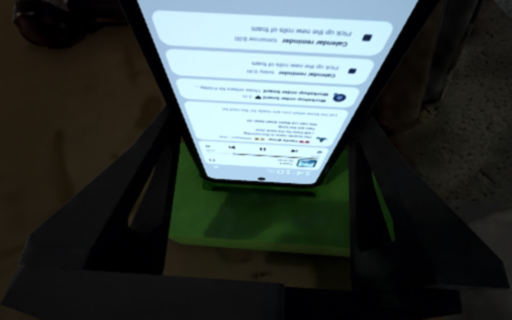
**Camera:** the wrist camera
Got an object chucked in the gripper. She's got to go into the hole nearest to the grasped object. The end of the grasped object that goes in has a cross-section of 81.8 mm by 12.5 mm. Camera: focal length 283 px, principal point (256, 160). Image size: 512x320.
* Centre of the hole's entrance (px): (261, 184)
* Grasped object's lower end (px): (261, 179)
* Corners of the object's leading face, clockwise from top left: (213, 168), (310, 174), (310, 189), (211, 184)
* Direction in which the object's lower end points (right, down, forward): [0.00, 0.42, 0.91]
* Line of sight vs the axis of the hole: 20°
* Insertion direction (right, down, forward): [0.05, 0.41, 0.91]
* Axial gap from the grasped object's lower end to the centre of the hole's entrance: 2.6 mm
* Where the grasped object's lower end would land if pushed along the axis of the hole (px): (261, 180)
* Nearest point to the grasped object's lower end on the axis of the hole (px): (261, 183)
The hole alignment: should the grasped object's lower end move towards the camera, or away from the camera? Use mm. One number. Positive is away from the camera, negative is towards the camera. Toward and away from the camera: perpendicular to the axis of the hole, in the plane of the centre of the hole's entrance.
-3.1
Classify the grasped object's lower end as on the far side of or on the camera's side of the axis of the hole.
Far side
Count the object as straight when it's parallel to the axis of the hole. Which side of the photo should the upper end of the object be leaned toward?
The left.
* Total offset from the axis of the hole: 3.1 mm
